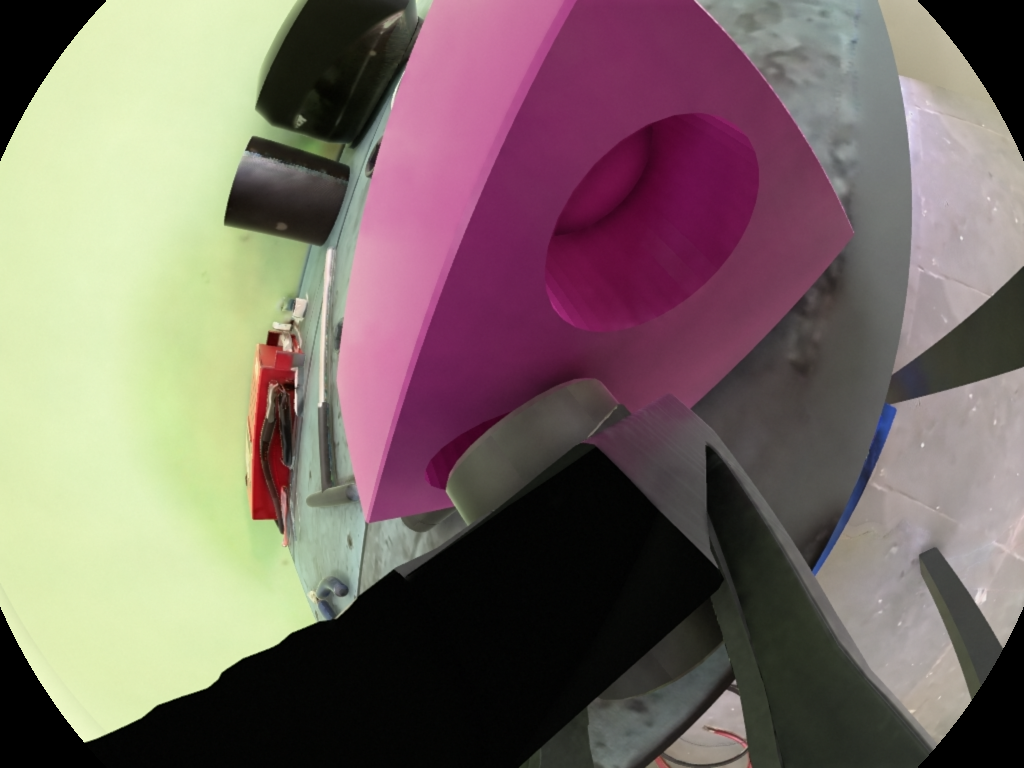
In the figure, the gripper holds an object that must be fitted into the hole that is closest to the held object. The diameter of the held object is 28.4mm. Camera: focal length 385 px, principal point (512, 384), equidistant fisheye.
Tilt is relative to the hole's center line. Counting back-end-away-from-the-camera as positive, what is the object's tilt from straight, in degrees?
6.6 degrees
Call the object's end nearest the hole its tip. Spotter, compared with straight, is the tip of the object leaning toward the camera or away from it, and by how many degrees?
Toward the camera, 6.6°
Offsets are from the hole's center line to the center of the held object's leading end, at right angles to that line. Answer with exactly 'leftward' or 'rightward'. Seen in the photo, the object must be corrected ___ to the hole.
leftward
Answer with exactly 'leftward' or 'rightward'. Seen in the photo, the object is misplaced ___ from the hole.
rightward
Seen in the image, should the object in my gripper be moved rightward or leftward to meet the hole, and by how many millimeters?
Leftward, 3.9 mm
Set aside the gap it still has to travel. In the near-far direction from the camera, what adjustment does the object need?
Move it farther from the camera.
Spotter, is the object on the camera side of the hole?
Yes
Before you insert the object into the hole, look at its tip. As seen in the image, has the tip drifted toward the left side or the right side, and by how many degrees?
The left side, 10.9 degrees
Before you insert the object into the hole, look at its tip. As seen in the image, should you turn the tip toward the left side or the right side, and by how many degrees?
The right side, 10.9 degrees
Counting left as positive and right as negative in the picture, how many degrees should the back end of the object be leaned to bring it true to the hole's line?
10.9°
